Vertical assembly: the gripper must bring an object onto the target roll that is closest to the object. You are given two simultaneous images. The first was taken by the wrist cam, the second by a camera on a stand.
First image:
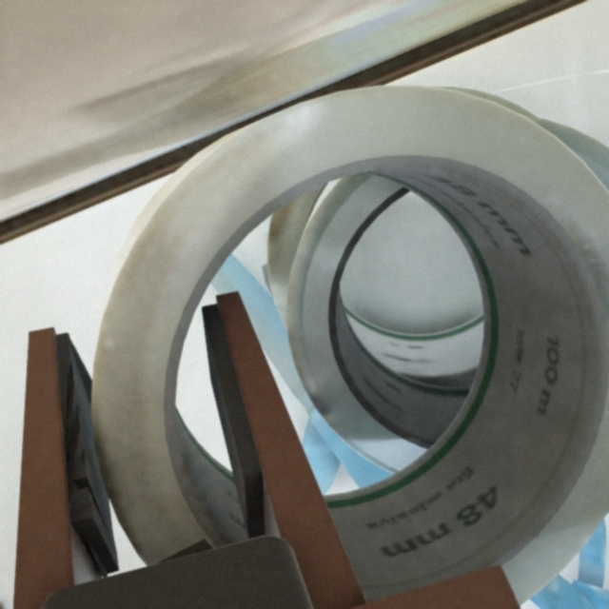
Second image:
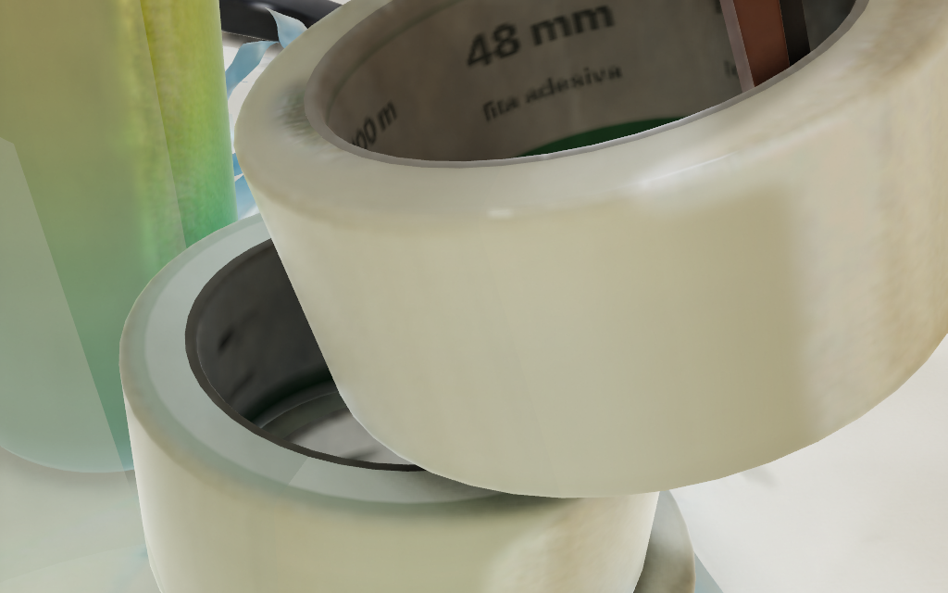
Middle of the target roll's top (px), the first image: x=482, y=318
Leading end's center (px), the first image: x=332, y=338
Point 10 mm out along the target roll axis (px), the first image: x=489, y=329
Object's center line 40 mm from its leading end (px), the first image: x=390, y=385
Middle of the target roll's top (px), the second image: x=408, y=321
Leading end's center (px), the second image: x=628, y=269
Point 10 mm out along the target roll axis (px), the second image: x=409, y=277
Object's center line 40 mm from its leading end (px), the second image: x=581, y=57
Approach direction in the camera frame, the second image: [-0.06, 0.83, 0.55]
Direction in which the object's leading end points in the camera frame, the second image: [0.26, 0.79, 0.56]
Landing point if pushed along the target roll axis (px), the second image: x=612, y=362
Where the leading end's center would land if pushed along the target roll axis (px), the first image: x=334, y=314
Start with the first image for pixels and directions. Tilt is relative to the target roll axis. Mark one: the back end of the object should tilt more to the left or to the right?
left
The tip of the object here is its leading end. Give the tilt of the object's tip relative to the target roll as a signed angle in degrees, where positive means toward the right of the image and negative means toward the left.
-18.6°
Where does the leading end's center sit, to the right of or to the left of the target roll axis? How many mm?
Left, 37.7 mm
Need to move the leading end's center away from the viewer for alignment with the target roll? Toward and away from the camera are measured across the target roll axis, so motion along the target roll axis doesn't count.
Yes
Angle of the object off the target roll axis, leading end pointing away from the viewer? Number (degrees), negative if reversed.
0.9
